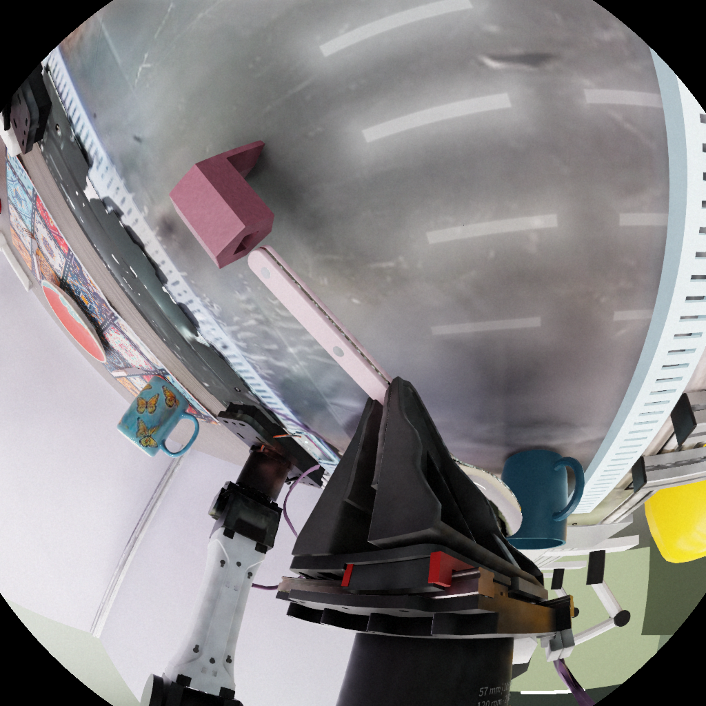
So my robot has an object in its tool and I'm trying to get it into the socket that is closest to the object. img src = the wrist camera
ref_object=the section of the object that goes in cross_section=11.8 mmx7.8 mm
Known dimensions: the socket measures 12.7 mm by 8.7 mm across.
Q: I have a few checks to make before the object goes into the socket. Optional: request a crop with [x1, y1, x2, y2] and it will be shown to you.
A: [210, 230, 310, 330]
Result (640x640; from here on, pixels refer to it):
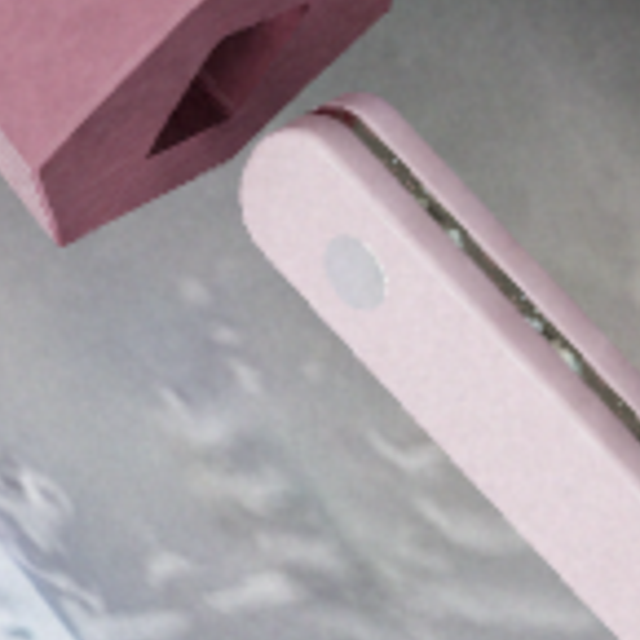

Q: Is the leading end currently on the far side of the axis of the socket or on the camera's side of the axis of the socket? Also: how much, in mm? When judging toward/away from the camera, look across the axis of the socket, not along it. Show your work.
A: Leading end at (284, 133), socket at (227, 80)
Gap along the axis ≈ 2.8 mm
Pushed straight in, it lands at (260, 103)
Its miss has a component of 38.8 px away from the camera
Scale that way ≈ 4.31 px/mm
Offset = 38.8 / 4.31 = 9.0 mm
=> far side, 9.0 mm

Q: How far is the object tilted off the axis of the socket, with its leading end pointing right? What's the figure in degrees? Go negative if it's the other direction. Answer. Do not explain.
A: -3
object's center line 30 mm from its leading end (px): (575, 452)
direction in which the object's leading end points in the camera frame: [-0.67, -0.73, -0.17]
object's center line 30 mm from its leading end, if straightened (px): (557, 469)
